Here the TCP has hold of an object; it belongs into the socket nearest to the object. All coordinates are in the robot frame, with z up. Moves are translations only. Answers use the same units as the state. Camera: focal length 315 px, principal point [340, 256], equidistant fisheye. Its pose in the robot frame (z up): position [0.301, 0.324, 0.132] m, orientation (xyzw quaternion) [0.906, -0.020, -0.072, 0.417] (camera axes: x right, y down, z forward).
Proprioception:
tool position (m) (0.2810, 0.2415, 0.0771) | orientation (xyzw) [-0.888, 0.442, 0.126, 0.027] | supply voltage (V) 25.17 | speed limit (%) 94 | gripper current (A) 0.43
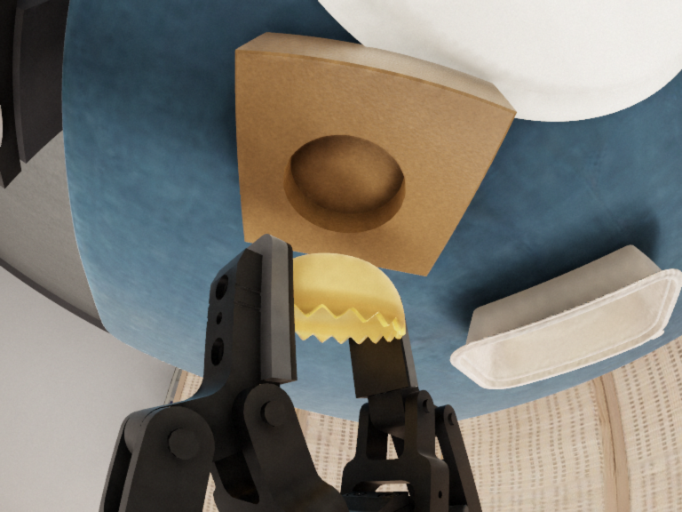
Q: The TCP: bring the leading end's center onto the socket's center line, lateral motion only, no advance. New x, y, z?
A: (0.2807, 0.2445, 0.0771)
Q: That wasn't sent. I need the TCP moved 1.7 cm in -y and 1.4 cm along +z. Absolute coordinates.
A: (0.2810, 0.2245, 0.0911)
